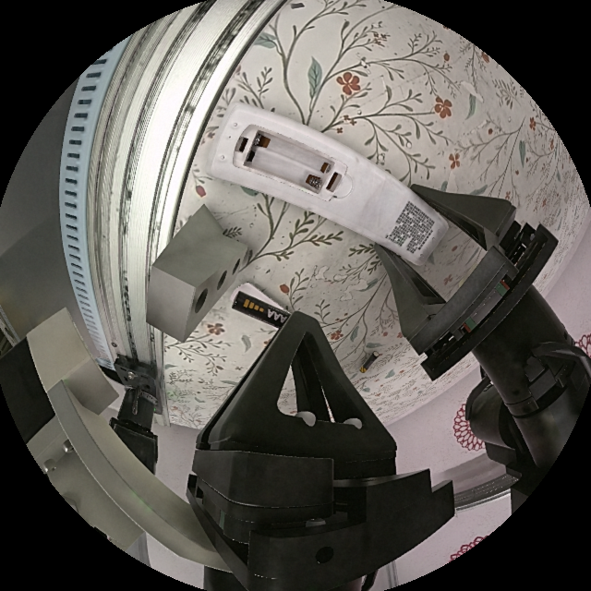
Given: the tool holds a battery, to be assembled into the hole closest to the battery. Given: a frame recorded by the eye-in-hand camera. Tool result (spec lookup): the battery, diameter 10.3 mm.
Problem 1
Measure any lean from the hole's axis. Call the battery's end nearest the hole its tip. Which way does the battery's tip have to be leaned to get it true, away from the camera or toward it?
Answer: Away
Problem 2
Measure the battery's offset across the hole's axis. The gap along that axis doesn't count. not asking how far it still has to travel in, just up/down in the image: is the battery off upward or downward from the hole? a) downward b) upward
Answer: a
